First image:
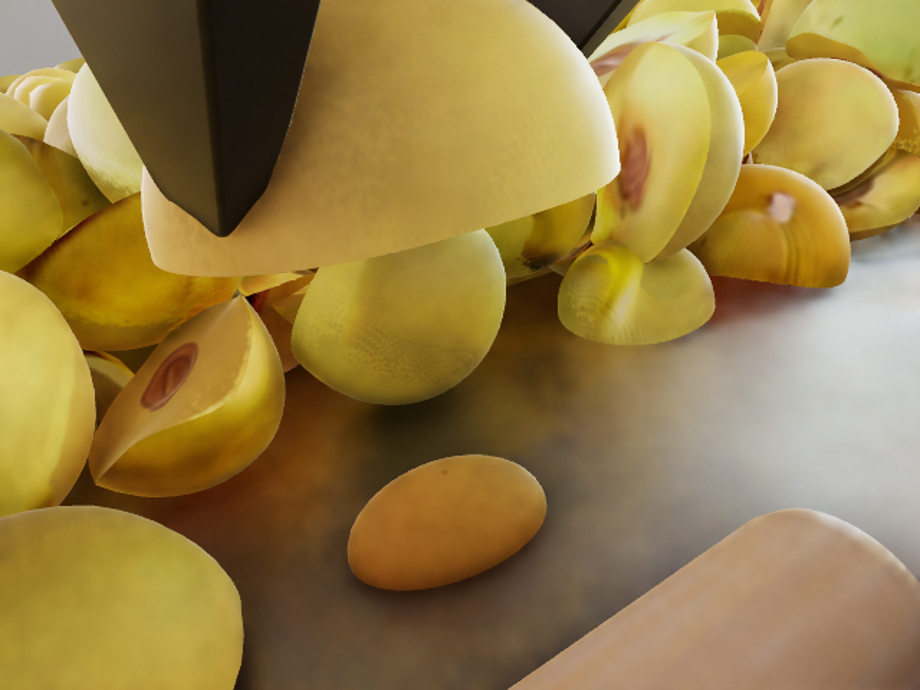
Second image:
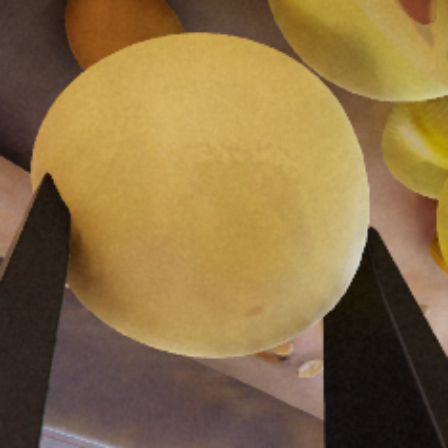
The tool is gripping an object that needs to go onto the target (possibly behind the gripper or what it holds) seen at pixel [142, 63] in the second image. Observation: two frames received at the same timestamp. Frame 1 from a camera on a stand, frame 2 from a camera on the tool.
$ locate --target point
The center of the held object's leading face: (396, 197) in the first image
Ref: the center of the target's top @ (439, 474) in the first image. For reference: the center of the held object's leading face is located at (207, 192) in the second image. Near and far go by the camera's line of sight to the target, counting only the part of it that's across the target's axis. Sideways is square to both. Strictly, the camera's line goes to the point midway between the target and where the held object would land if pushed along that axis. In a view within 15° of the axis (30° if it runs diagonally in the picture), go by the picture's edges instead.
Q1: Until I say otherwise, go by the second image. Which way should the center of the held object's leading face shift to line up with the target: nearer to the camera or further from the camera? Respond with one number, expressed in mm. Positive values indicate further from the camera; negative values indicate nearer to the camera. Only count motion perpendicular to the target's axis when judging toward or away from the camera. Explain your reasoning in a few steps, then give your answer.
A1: The second image: leading end at (207, 192), target at (142, 63)
The first image: leading end at (396, 197), target at (439, 474)
Let g be the gap along the axis, d the offset away from the second image's camera, and s the offset to the right in the second image
s ≈ -0.2 mm
In the second image it looks 27.2 mm out along the axis: 0.48 g + 0.88 d = 27.2
In the first image it looks 42.3 mm out along the axis: 0.8 g - 0.01 d + 0.59 s = 42.3
Solving: g = 53.0 mm, d = 2.0 mm
Answer: -2.0
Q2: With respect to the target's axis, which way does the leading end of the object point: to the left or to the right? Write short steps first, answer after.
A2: Leading end at (207, 192)
20 mm back along its center line: (233, 263)
If it were straight, that would be at (242, 261)
The difference has a component of 8.9 px to the left
At about 5.93 px/mm, that's 8.9 / 5.93 = 1.5 mm
Its back end leans asin(1.5 / 20) = 4° that way, so its leading end points to the right
Answer: right
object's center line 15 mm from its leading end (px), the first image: (373, 91)
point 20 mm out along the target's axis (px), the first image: (420, 384)
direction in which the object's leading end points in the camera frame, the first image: [0.17, 0.87, 0.46]
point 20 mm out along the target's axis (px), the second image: (162, 101)
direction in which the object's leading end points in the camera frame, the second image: [-0.22, -0.60, 0.77]
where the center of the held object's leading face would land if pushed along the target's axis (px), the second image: (145, 71)
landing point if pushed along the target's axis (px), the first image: (451, 472)
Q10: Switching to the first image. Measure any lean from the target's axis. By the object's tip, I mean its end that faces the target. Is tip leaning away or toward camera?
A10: away
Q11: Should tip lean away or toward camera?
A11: toward
